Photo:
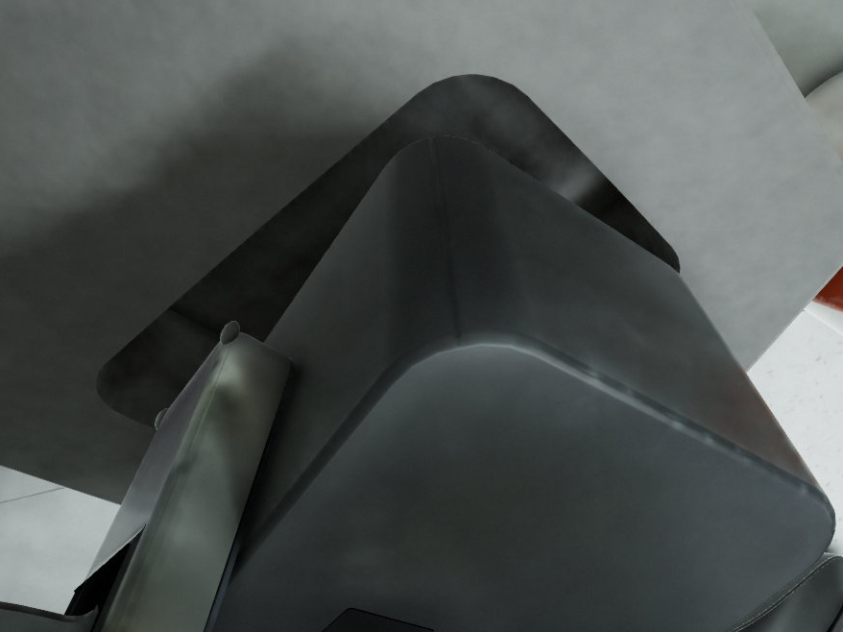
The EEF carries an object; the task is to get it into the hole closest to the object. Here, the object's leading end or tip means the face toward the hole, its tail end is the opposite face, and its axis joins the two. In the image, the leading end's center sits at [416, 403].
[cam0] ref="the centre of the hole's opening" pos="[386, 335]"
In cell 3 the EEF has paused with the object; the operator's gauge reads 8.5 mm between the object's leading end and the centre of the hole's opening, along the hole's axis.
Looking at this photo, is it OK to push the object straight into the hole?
No. Tilt the object's tail end 12° farther from the camera, pivoting on its leading end. Roll it 12° clockwise, as seen from its tail end. Move the object 4 mm left and 6 mm closer to the camera. Then slide it straight in.
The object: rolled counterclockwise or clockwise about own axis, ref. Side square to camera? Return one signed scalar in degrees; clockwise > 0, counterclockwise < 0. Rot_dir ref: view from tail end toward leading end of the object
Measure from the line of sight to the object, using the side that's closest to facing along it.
36
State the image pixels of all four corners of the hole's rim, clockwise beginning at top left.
[68, 393], [477, 40], [701, 278], [334, 502]
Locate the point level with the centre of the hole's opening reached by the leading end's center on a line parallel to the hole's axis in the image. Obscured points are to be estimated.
[413, 358]
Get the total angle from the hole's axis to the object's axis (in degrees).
12°
